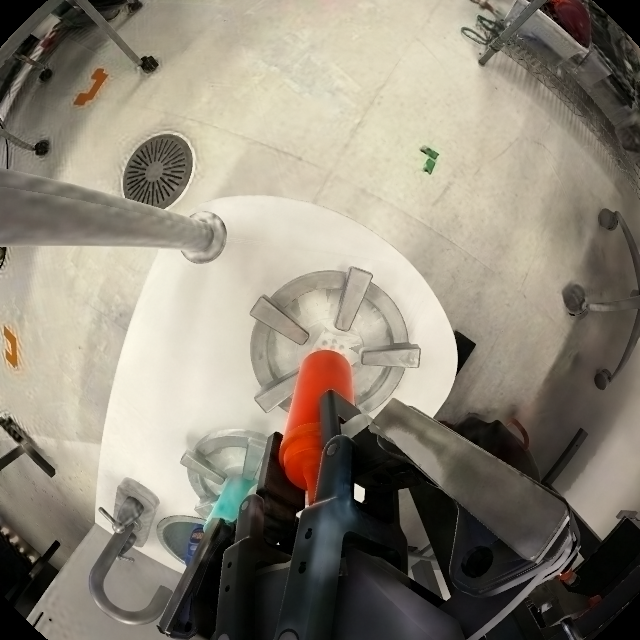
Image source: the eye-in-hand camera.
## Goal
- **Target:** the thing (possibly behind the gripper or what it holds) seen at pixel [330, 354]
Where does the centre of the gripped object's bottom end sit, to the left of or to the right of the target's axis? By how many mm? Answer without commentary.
5 mm left

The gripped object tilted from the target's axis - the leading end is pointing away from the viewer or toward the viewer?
Toward

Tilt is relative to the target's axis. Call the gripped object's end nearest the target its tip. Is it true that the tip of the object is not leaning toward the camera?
No

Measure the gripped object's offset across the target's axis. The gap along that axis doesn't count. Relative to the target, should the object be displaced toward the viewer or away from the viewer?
Toward the viewer

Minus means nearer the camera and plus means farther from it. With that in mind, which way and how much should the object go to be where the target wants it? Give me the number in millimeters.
-2 mm

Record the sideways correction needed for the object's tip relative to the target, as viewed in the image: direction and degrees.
Left, 3°

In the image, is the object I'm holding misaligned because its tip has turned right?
Yes
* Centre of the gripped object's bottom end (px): (325, 373)
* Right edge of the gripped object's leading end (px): (351, 370)

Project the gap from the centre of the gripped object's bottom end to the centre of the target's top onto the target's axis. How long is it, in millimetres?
Can't tell exactly at this size: probably 27 to 51 mm. A closer look would settle it.
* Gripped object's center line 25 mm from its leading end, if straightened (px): (326, 387)
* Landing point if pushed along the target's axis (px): (324, 357)
